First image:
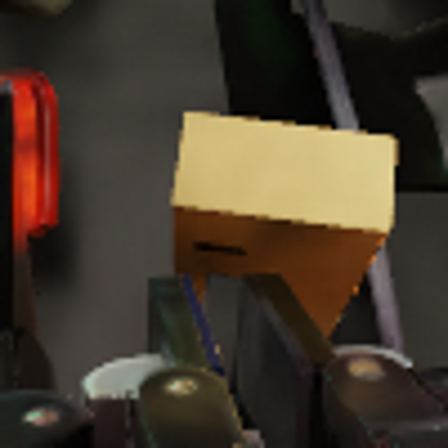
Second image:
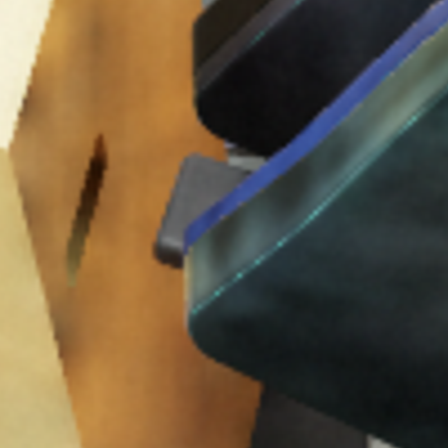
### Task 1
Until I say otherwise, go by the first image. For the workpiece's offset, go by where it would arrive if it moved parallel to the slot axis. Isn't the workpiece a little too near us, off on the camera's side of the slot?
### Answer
No
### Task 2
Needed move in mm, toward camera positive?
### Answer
1.7 mm
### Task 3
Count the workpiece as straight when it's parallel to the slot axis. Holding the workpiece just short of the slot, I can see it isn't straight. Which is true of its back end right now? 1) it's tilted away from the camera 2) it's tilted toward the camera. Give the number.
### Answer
1
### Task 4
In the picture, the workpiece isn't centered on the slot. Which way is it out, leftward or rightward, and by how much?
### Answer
Rightward, 2.3 mm
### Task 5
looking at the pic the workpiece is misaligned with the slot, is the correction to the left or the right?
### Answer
to the left
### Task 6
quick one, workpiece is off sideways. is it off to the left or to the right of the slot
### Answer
to the right
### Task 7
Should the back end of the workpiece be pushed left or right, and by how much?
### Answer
Right, 2.5°
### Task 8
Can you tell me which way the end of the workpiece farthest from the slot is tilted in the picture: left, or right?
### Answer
Left
